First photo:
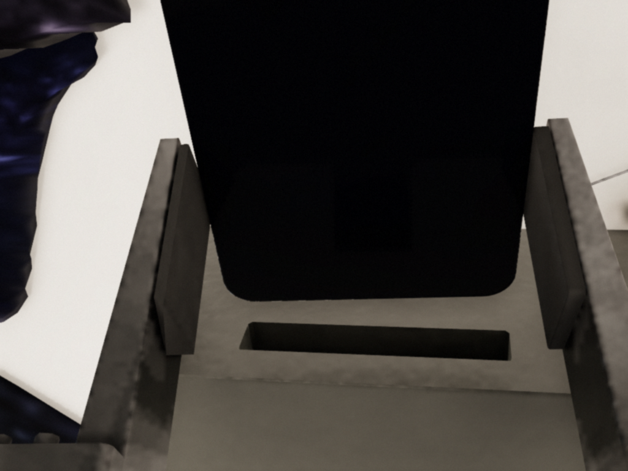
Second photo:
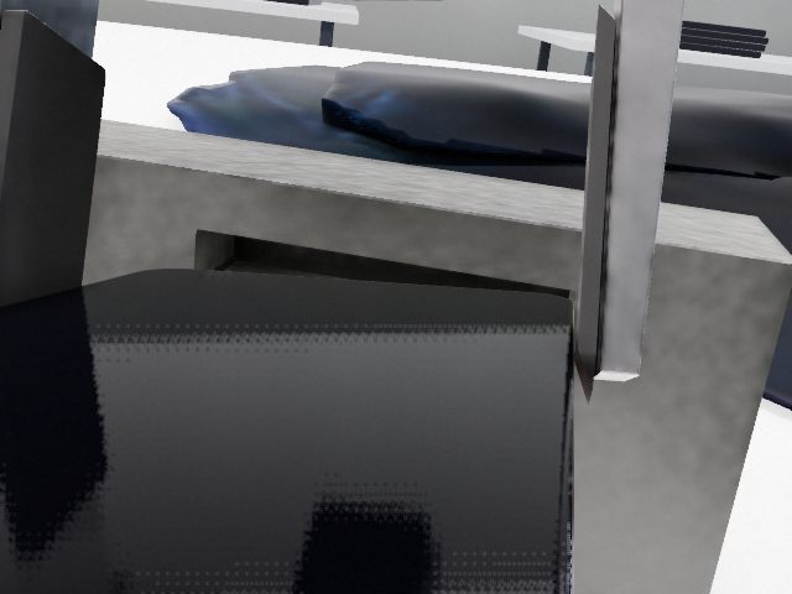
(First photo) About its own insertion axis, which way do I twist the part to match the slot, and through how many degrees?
Clockwise, through 6 degrees.
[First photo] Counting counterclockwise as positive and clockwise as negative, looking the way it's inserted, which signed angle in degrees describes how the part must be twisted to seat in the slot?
-6°
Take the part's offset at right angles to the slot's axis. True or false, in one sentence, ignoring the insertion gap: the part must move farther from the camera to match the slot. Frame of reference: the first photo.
True, it must move farther from the camera.
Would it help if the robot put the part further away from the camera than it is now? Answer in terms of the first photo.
Yes
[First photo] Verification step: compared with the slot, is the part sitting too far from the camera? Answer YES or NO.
NO
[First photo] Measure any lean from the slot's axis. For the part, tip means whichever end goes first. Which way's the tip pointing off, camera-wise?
Away from the camera.
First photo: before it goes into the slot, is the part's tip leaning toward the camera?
no
